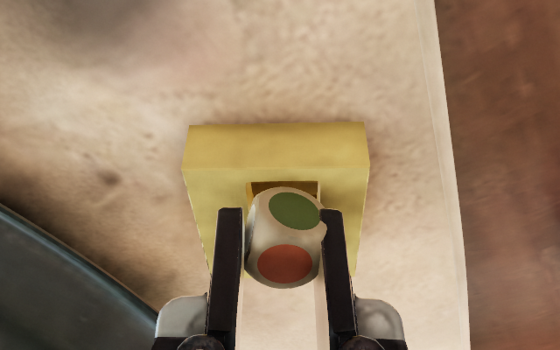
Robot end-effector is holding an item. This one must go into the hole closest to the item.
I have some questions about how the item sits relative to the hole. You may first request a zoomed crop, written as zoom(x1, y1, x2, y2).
zoom(200, 110, 390, 300)
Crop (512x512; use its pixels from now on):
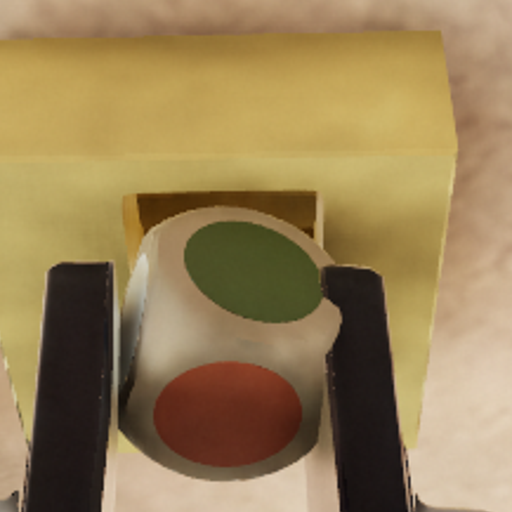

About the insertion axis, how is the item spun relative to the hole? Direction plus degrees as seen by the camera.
CW 18°

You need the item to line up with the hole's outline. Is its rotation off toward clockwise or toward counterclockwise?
It's off toward clockwise.

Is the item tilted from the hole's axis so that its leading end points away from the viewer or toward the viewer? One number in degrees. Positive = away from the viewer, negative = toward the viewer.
12

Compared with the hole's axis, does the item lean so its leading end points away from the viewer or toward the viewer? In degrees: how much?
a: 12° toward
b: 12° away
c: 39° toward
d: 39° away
b

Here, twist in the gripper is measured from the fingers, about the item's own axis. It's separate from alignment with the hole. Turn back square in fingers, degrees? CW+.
-14°

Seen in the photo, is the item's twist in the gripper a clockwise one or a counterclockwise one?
It's a clockwise twist.

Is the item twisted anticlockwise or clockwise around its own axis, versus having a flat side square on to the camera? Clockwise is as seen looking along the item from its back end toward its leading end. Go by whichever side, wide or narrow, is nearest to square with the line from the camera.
Clockwise
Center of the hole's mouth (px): (224, 255)
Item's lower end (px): (223, 276)
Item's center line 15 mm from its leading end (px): (225, 371)
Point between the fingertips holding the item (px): (215, 313)
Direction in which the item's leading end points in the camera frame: [-0.01, -0.59, 0.81]
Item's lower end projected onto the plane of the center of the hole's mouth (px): (223, 254)
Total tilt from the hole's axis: 12°
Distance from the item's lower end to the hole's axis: 0 mm
